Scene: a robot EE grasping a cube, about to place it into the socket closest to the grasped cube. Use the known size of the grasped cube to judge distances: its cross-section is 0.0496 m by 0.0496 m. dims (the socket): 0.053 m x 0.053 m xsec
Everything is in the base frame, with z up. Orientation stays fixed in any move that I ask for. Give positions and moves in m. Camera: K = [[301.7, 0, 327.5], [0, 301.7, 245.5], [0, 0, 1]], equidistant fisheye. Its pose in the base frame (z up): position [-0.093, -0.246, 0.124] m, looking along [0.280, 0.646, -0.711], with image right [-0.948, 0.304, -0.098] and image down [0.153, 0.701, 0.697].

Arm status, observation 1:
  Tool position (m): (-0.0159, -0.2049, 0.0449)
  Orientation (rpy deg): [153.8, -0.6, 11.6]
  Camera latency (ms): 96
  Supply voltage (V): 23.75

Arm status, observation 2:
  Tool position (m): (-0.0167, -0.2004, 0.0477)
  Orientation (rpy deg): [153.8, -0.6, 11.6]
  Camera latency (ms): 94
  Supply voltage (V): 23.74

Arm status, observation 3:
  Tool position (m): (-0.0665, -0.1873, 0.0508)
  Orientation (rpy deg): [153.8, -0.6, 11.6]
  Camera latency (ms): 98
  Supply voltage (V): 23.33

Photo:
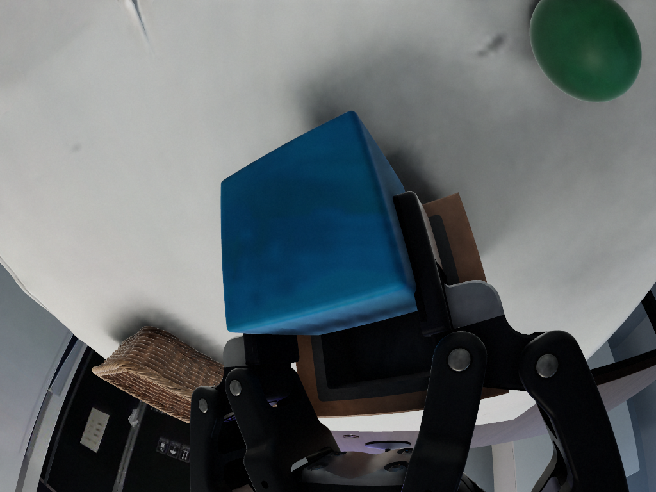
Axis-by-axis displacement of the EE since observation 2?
(-0.0498, 0.0131, 0.0031)
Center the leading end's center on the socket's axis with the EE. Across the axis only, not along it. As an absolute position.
(-0.0713, -0.1787, 0.0700)
